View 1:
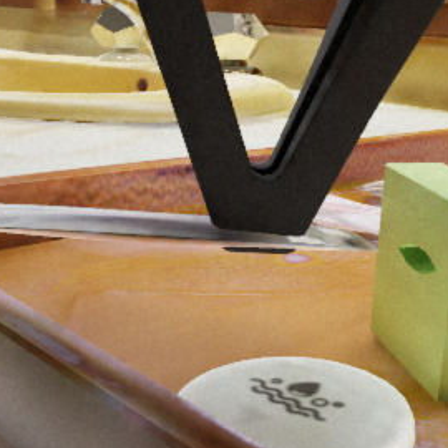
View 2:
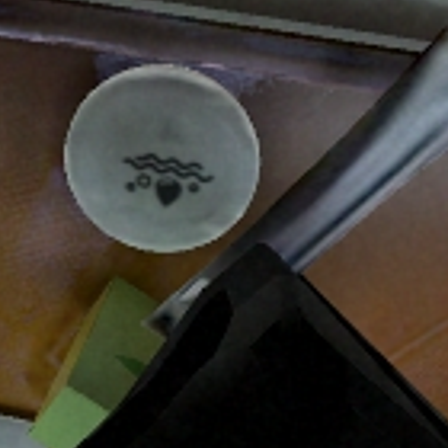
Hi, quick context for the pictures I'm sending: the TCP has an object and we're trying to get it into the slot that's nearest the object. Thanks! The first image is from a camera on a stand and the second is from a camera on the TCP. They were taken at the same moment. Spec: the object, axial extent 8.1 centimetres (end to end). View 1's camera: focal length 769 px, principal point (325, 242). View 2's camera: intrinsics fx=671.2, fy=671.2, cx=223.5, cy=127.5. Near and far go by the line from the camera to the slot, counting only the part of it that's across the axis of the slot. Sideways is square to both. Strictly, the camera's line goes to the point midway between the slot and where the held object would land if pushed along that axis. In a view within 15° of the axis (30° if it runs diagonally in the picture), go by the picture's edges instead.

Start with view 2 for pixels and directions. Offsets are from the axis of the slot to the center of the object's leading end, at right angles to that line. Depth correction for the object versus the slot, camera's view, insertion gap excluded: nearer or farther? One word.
farther
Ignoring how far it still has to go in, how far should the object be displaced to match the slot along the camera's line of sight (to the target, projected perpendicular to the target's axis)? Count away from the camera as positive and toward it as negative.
+5 mm
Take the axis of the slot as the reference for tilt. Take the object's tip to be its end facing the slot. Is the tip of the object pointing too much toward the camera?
No
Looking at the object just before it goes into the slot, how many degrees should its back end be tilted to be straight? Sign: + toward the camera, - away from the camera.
-3°
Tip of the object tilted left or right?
Left
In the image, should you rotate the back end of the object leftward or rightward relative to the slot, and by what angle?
Leftward, 7°
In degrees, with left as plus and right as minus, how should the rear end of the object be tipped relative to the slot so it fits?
+7°
